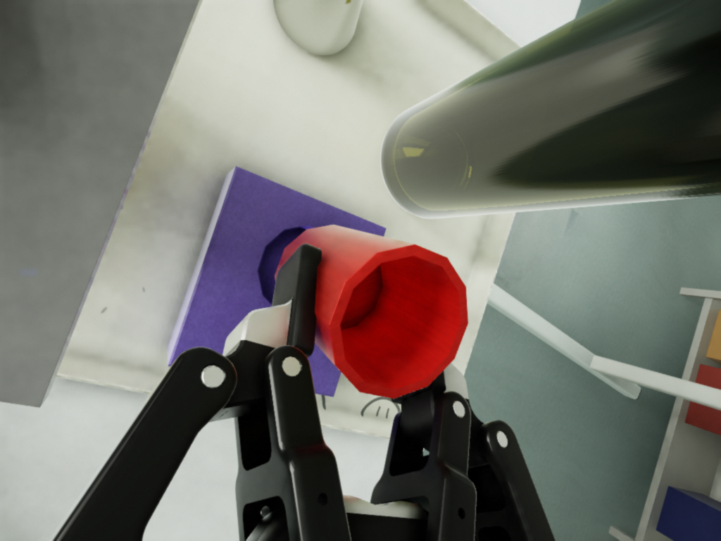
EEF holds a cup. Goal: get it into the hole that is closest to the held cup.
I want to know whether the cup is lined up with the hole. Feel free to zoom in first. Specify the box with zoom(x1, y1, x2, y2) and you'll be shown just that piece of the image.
zoom(200, 130, 460, 390)
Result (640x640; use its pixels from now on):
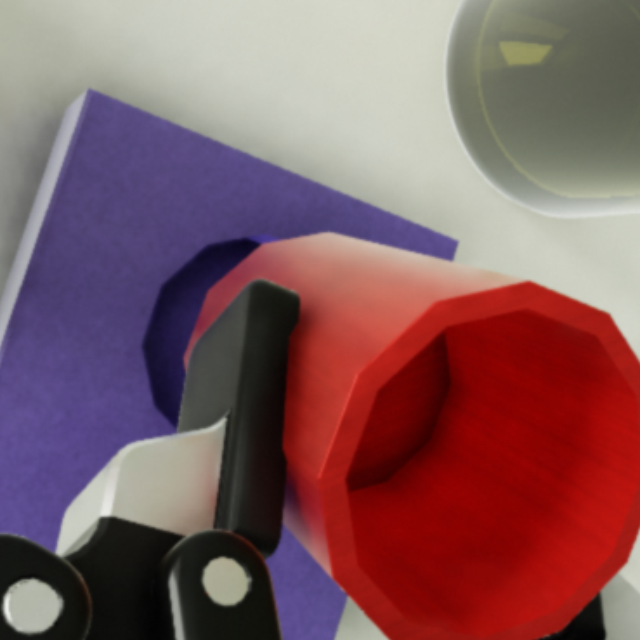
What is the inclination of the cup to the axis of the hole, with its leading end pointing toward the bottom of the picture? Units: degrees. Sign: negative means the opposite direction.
-6
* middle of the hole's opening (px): (258, 349)
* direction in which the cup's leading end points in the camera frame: [-0.40, -0.18, 0.90]
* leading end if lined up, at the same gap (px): (313, 363)
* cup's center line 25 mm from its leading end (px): (368, 396)
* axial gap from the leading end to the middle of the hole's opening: 30.9 mm
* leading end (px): (313, 363)
